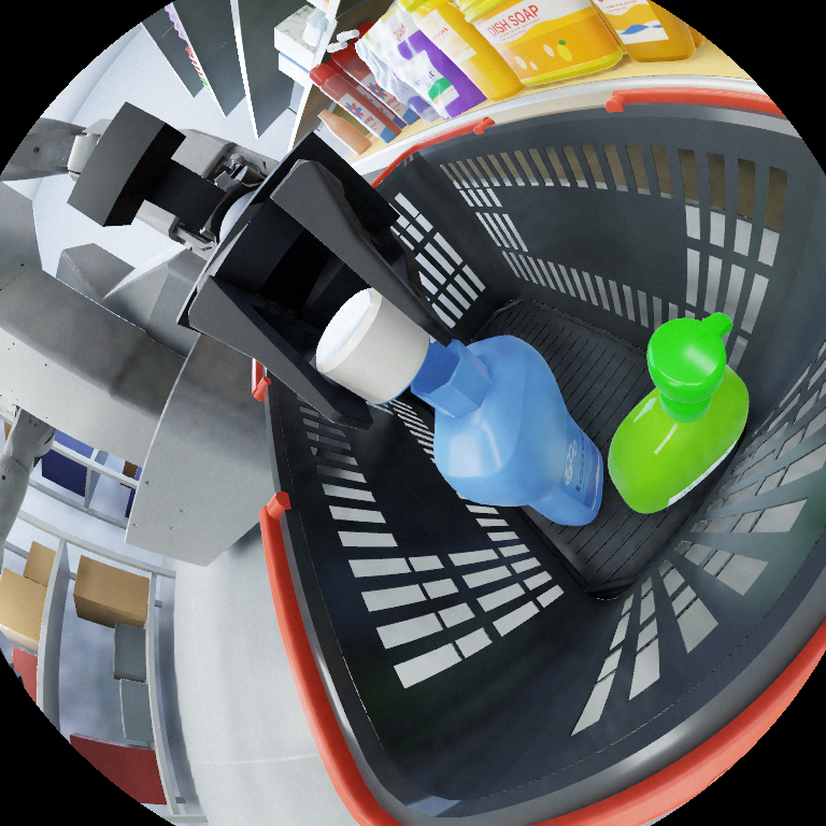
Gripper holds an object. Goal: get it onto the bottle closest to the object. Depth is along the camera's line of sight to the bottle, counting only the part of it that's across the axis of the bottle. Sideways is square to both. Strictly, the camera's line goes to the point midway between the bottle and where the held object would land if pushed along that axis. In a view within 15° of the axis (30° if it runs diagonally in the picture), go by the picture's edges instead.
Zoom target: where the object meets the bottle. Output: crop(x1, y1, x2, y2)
crop(320, 300, 520, 500)
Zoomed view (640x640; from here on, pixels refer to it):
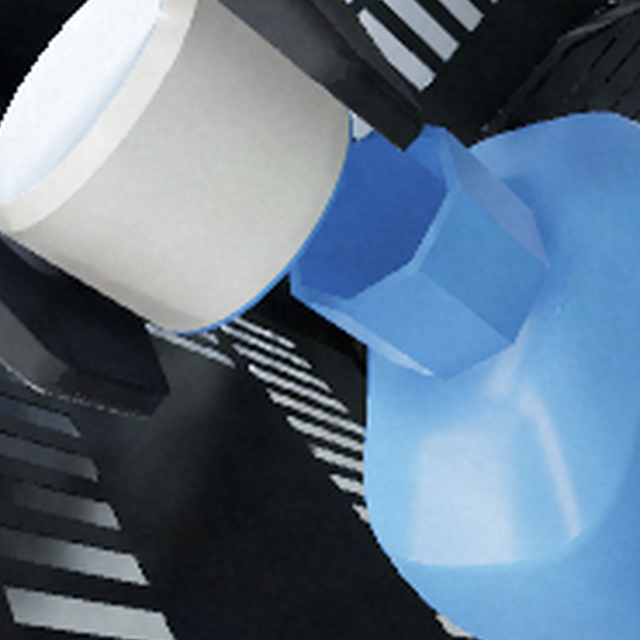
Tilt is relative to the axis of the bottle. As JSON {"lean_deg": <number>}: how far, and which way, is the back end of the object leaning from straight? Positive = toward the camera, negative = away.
{"lean_deg": -3.3}
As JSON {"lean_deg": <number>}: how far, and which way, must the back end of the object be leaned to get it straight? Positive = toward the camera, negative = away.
{"lean_deg": 3.3}
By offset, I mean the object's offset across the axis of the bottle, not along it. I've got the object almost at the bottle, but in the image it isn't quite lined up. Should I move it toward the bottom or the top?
top
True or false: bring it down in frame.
False
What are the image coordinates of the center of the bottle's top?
(367, 211)
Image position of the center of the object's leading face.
(241, 200)
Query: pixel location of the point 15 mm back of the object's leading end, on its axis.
(125, 118)
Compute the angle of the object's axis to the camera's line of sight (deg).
61.4
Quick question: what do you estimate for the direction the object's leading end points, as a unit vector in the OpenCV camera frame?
[0.68, 0.43, 0.59]
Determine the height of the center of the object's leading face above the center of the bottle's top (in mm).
14
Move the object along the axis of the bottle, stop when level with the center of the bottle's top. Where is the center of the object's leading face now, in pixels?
(332, 265)
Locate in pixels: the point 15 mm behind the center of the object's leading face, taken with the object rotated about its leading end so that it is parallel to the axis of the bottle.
(127, 121)
